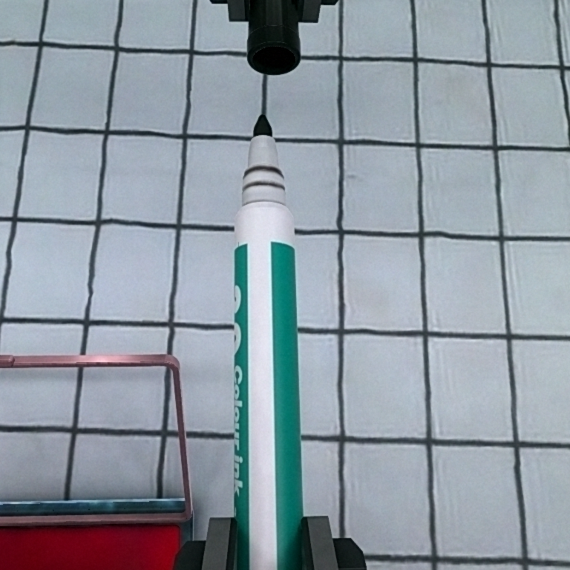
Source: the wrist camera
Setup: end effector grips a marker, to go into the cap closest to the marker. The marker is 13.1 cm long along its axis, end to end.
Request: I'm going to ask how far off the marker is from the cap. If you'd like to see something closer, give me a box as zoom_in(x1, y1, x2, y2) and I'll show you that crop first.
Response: zoom_in(150, 10, 380, 240)
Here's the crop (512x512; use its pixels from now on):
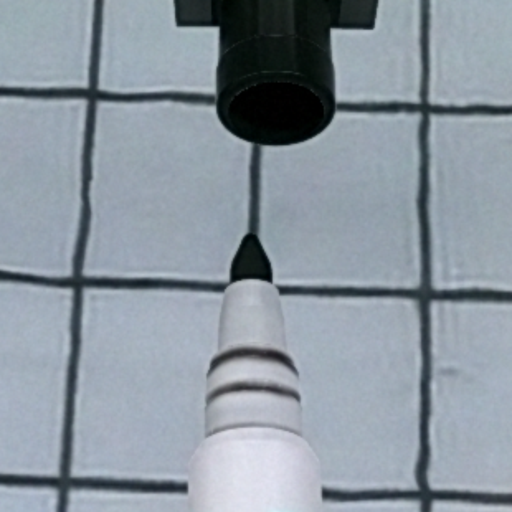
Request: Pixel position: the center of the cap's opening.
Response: [276, 112]
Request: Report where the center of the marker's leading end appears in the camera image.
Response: [250, 235]
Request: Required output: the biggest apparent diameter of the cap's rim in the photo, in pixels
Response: 96
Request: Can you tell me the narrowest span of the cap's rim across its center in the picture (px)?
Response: 59
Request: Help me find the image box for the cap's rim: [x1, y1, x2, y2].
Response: [228, 82, 323, 141]
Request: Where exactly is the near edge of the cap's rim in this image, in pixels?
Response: [276, 82]
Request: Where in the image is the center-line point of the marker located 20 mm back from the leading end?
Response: [252, 379]
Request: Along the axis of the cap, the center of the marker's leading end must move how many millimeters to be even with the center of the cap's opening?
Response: 21 mm
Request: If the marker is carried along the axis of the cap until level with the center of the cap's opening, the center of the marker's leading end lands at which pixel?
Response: [249, 95]
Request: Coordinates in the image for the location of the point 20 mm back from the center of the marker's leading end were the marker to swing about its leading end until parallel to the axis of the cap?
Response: [252, 378]
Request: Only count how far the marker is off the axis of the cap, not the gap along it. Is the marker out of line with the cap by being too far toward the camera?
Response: Yes
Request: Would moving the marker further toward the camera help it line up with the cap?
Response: No
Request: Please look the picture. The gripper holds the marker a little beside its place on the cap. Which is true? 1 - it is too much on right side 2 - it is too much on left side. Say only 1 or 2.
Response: 2
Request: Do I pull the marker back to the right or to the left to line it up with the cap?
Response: right
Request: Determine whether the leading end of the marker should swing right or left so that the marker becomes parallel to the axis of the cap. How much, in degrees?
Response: 0°
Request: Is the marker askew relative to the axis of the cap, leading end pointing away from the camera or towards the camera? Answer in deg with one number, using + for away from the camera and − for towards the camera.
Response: -1
